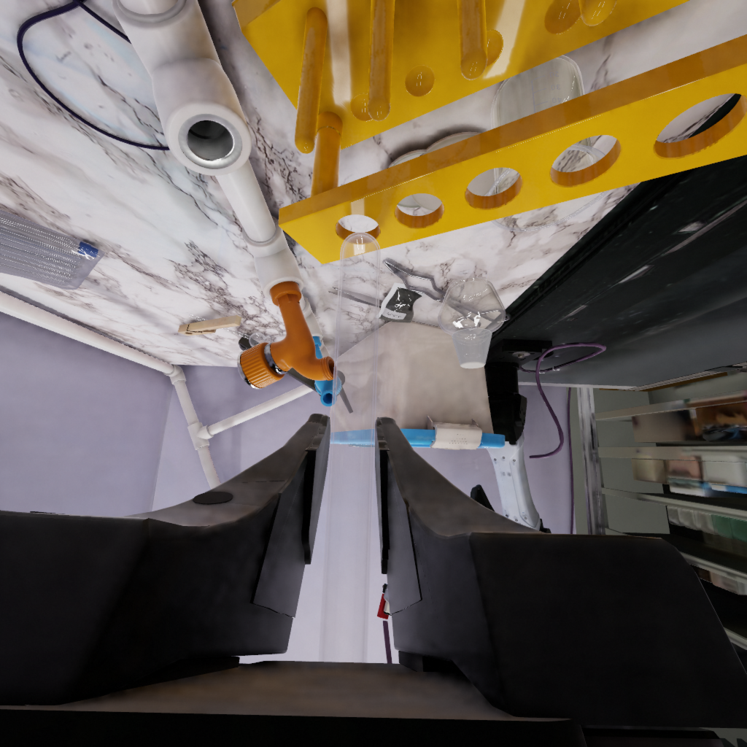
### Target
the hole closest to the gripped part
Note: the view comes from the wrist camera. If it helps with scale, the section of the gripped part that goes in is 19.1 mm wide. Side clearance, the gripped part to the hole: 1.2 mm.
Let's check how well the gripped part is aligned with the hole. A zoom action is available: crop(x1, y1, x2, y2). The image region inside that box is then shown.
crop(280, 170, 460, 350)
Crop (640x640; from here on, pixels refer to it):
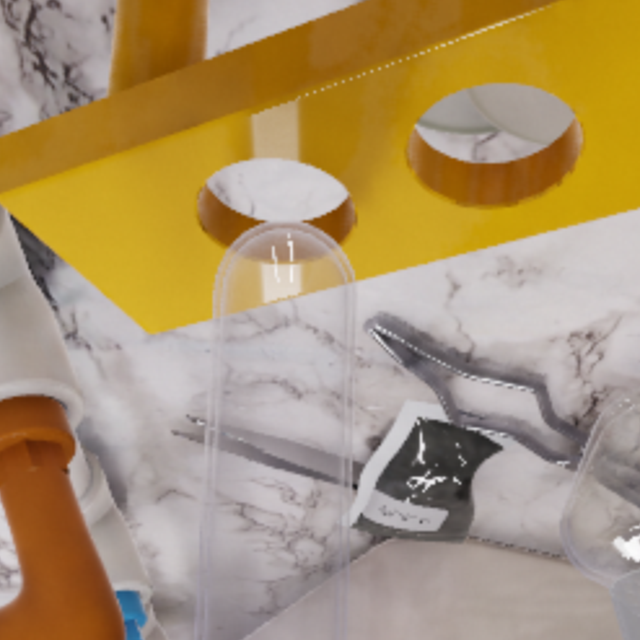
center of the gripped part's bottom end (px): (288, 231)
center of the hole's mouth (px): (276, 214)
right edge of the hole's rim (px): (355, 220)
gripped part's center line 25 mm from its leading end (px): (281, 403)
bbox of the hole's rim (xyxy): [197, 160, 353, 262]
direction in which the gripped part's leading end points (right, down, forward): [0.03, -0.99, 0.16]
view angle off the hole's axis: 54 degrees
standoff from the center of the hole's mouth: 4.7 mm
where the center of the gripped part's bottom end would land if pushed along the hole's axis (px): (290, 202)
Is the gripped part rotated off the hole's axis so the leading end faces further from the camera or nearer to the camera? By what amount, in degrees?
nearer, 4 degrees
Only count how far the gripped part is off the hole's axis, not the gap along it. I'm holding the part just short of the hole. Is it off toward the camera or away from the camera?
It's off toward the camera.
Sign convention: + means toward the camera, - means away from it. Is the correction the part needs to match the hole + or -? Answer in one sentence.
The correction is -.
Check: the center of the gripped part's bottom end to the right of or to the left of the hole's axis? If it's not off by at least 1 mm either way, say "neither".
right
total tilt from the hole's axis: 4 degrees
